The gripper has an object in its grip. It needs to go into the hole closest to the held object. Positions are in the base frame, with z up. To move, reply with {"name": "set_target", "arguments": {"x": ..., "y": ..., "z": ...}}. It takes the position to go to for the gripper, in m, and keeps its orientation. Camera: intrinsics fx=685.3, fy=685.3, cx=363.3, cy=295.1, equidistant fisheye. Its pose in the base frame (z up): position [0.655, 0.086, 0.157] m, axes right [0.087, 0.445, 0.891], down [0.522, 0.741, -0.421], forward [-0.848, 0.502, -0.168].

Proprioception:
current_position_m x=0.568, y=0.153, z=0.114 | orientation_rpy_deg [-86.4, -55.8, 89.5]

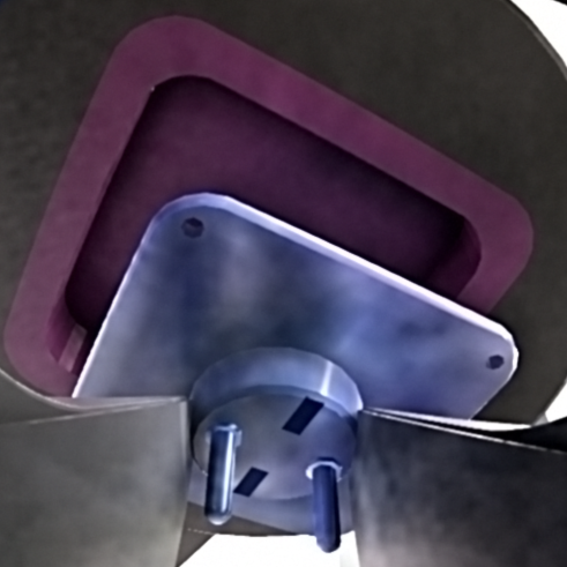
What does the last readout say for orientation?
[-86.4, -55.8, 89.5]

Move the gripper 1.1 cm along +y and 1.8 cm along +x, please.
{"name": "set_target", "arguments": {"x": 0.586, "y": 0.164, "z": 0.114}}

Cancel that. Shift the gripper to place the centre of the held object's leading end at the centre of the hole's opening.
{"name": "set_target", "arguments": {"x": 0.551, "y": 0.142, "z": 0.115}}
